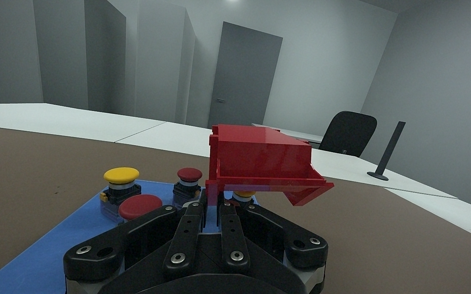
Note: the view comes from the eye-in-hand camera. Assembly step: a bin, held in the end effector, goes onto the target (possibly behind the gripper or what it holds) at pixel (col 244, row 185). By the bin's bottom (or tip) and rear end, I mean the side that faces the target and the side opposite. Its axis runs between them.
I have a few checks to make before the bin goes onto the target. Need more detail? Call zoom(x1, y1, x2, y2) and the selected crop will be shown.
zoom(180, 120, 310, 250)
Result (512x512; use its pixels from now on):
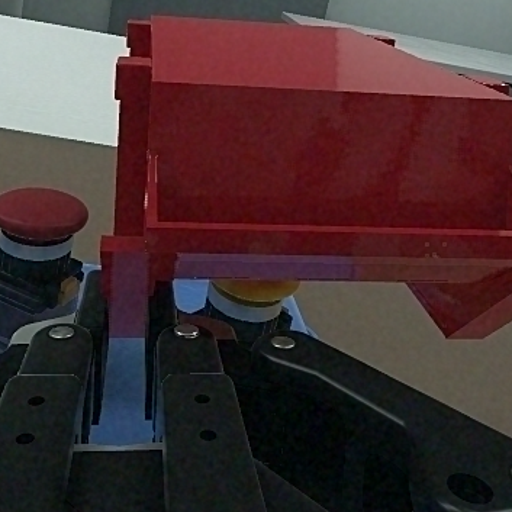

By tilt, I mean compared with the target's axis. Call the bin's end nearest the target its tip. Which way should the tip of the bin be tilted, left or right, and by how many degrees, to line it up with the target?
Left, 6.8 degrees

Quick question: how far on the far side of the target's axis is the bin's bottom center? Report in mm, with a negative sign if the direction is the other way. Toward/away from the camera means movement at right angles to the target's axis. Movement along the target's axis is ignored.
2

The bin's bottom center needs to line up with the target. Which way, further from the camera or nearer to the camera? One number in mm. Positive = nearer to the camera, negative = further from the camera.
2
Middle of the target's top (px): (253,259)
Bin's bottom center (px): (260,231)
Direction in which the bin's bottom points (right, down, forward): [-0.08, 0.97, 0.24]
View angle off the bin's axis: 65.1°
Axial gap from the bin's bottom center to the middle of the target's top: 11 mm
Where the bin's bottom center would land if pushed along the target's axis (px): (254,257)
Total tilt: 6.8°
